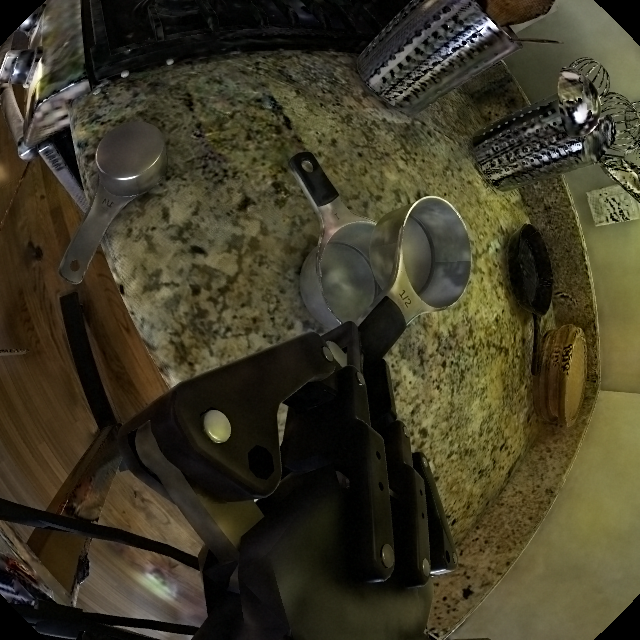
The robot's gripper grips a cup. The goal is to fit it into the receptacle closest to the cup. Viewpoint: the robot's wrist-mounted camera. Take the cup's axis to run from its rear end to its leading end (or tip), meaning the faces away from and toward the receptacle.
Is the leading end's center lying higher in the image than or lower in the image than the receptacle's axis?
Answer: Higher
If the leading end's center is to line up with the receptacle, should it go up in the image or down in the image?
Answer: Down
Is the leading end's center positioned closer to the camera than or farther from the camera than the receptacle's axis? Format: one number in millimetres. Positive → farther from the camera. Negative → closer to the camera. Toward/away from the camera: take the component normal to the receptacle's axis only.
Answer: +16
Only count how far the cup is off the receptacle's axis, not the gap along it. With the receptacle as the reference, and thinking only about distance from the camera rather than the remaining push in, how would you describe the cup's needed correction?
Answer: Closer to the camera
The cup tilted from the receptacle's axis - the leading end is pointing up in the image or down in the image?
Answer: Up
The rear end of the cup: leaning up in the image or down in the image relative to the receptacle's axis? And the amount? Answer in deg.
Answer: Down, 8°
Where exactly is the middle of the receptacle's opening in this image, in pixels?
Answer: (372, 276)
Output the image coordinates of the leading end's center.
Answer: (403, 255)
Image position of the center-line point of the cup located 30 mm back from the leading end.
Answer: (436, 253)
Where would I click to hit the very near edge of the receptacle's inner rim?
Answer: (323, 291)
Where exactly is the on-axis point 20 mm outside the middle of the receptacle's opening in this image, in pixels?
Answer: (389, 272)
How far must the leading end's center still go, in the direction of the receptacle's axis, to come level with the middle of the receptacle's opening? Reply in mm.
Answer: 21 mm
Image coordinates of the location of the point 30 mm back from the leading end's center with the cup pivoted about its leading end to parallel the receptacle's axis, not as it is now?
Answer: (434, 246)
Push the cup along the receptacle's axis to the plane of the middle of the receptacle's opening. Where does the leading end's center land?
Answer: (385, 261)
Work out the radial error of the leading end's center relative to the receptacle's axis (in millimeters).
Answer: 19 mm
